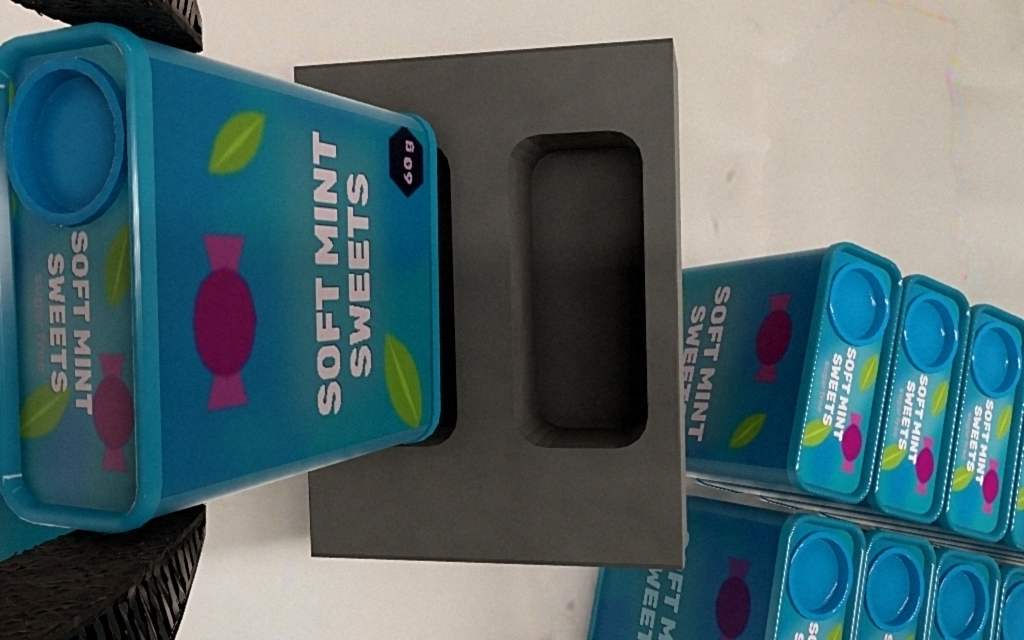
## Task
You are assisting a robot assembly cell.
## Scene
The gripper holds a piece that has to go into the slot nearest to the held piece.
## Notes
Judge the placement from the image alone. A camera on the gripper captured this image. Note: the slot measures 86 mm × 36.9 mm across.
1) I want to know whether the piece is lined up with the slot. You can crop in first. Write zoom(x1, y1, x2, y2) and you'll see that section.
zoom(0, 0, 610, 610)
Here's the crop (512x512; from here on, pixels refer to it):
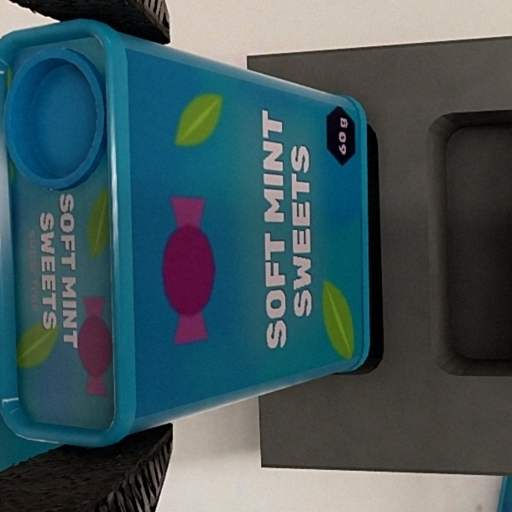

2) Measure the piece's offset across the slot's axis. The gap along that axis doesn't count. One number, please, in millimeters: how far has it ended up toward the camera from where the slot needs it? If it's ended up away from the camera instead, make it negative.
+3.9 mm

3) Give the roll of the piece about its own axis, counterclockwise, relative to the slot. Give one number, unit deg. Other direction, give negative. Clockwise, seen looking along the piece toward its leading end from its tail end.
-1

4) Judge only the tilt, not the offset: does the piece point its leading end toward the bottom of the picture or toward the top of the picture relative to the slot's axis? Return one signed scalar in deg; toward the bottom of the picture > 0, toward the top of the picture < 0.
1

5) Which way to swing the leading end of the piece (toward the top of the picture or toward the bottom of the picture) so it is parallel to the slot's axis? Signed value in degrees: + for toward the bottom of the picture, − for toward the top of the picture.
-1

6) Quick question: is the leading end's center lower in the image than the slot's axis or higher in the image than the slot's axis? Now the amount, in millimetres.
4.6 mm higher

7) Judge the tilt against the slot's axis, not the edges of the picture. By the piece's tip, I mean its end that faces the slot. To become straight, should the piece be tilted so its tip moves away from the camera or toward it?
It should be tilted so its tip moves away from the camera.

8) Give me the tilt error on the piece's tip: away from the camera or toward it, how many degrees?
Toward the camera, 13°
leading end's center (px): (318, 234)
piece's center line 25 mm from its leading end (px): (270, 234)
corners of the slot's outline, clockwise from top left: (272, 123), (377, 117), (384, 375), (280, 374)
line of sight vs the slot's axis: 19°
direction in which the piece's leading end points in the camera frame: [0.42, -0.04, 0.91]
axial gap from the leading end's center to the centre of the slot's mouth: 20.1 mm
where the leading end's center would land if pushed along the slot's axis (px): (338, 234)
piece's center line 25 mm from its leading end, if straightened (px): (288, 235)
